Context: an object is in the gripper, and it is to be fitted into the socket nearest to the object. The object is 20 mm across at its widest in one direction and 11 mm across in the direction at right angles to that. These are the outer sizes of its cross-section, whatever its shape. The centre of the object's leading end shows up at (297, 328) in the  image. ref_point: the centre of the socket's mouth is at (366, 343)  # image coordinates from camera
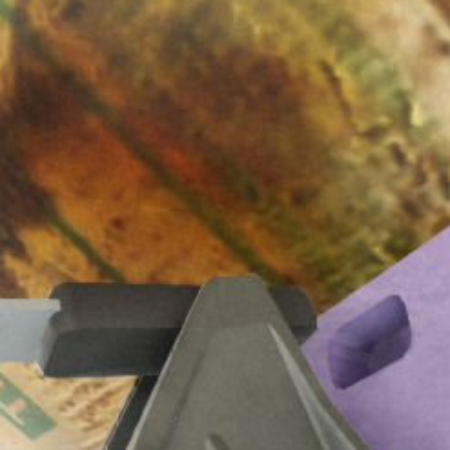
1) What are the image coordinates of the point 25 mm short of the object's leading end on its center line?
(196, 331)

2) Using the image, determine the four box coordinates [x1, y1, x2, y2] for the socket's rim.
[327, 295, 410, 389]

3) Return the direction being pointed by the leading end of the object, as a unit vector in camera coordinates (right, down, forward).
[0.84, 0.04, 0.55]

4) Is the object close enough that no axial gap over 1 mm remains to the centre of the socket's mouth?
no

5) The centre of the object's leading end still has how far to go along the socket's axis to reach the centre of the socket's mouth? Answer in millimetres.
12.6 mm

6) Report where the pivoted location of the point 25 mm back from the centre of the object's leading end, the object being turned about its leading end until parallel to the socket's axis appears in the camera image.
(201, 295)

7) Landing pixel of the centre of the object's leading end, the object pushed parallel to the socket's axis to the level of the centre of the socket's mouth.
(337, 342)

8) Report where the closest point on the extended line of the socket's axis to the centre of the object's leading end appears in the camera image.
(325, 328)

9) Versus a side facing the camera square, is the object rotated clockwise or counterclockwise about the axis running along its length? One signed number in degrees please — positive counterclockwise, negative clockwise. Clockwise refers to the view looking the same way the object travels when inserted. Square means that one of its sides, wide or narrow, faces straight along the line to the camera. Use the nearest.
30

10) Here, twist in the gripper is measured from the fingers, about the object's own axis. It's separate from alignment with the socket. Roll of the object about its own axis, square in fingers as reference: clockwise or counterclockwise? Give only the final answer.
counterclockwise

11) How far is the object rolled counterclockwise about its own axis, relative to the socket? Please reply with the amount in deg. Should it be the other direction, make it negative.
4

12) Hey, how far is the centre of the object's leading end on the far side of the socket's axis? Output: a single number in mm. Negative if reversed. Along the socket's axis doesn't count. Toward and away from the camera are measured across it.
9.3

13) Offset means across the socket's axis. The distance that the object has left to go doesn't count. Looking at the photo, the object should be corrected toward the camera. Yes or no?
Yes

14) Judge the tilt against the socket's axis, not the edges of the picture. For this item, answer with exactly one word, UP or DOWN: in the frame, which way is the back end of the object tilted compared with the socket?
DOWN

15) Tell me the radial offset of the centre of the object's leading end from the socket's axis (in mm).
9.5
